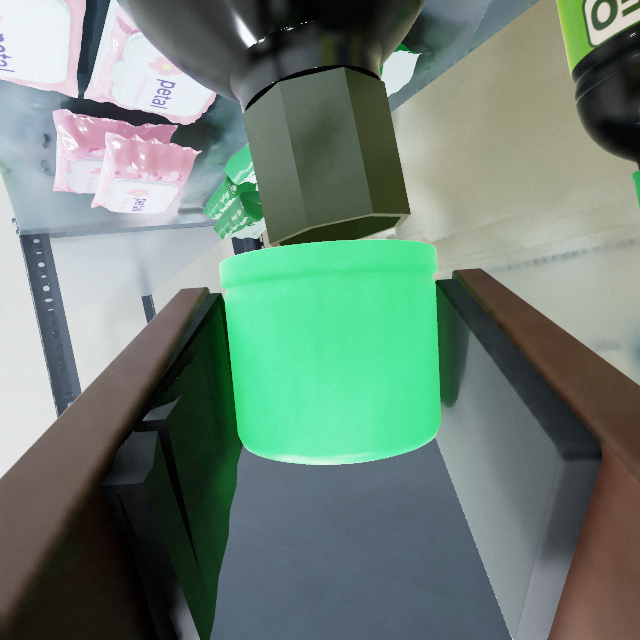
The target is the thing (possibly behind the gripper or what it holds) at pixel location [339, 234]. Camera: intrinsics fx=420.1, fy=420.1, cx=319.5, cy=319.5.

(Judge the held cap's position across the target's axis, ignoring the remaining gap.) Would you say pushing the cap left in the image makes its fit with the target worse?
Yes
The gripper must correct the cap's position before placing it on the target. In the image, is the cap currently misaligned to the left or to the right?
To the left
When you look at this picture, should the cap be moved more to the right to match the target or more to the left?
right
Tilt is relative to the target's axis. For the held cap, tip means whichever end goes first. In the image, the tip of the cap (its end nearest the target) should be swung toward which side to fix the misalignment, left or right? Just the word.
left
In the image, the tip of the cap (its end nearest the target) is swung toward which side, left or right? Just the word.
right
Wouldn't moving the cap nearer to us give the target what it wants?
No
